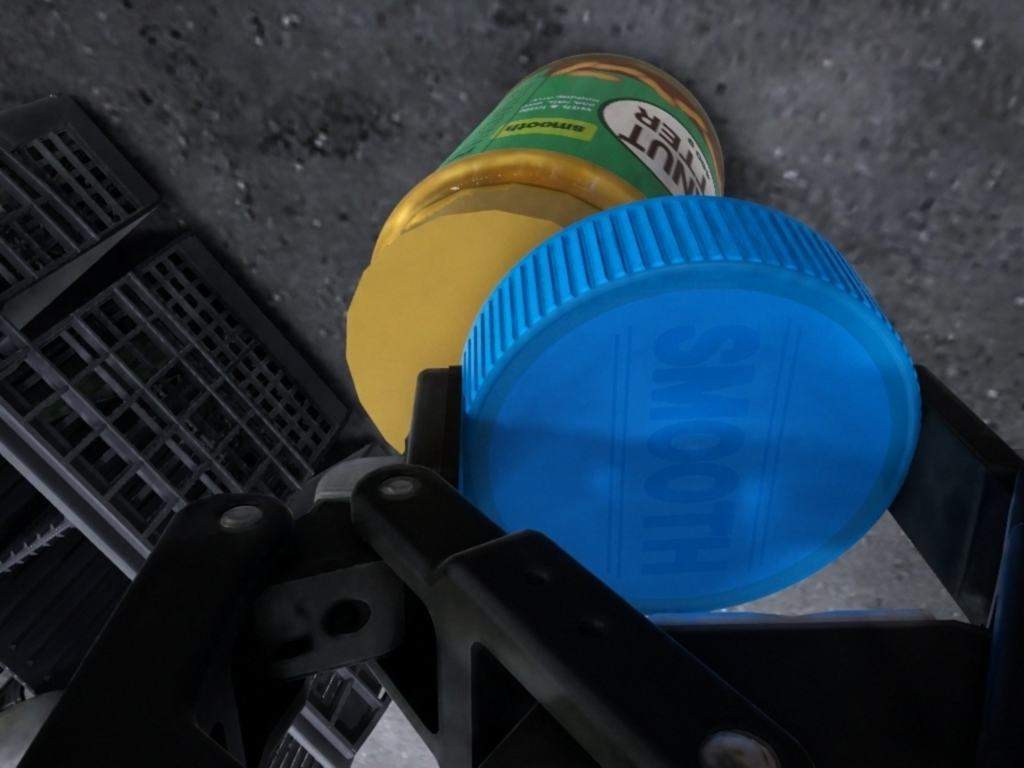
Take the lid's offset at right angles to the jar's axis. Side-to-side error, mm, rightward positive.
29 mm

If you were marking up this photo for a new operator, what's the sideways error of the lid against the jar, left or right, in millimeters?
Right, 29 mm

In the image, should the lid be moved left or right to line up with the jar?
Left

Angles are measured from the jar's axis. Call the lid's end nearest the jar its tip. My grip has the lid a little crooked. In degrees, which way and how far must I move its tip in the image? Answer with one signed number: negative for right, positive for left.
-16°

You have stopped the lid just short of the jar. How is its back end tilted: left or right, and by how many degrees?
Right, 16°

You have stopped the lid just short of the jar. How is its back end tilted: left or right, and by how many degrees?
Right, 16°

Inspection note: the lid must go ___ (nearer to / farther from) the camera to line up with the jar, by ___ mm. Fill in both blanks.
Farther from, 17 mm

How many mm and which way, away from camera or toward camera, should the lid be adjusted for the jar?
17 mm away from the camera.

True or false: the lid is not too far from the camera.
True
